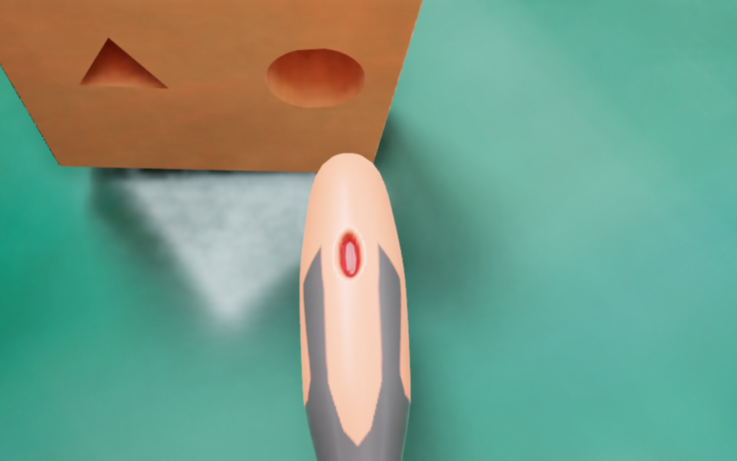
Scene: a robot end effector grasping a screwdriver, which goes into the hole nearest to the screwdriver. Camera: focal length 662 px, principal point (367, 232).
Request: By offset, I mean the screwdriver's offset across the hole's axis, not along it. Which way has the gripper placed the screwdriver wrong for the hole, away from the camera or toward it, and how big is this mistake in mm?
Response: Toward the camera, 6.0 mm.
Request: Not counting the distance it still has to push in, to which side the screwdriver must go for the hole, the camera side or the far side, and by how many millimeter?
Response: To the far side, 6.0 mm.
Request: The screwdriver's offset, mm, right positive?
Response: 7.6 mm
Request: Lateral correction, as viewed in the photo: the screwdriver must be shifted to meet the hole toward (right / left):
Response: Left
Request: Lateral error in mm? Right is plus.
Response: 7.6 mm
